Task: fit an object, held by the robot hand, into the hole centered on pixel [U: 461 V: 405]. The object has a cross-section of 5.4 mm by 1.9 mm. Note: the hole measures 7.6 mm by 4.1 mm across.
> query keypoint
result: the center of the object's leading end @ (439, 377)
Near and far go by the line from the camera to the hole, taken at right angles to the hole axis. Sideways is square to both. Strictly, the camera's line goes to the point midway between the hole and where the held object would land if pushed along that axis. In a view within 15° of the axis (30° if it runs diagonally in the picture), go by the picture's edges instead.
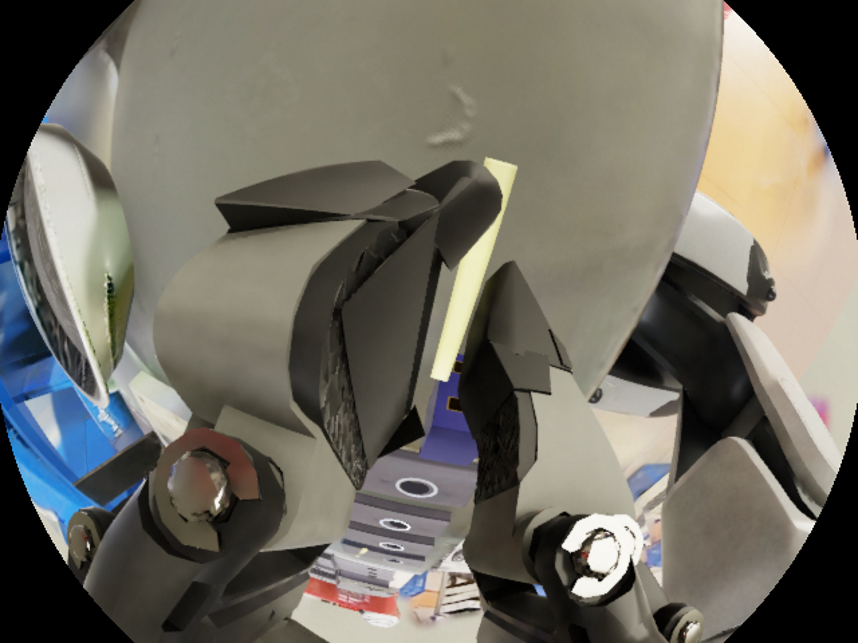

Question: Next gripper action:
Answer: Roll the object 5 degrees counterclockwise, as seen from its tail end. Shift the object 9.7 mm right and 5.0 mm toward the camera. Then slide it straight in.
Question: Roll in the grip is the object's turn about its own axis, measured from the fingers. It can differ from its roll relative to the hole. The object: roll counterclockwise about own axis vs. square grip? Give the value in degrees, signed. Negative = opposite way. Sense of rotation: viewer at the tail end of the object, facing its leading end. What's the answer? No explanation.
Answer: -6
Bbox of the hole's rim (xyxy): [448, 397, 473, 413]
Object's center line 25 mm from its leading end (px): (455, 325)
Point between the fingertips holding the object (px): (466, 283)
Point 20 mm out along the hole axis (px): (478, 373)
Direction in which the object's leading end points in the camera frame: [-0.13, 0.65, 0.75]
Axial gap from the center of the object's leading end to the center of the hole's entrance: 2.5 mm
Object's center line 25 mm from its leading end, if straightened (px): (455, 328)
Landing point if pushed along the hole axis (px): (438, 380)
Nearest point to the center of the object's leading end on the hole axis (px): (462, 402)
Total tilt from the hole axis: 2 degrees
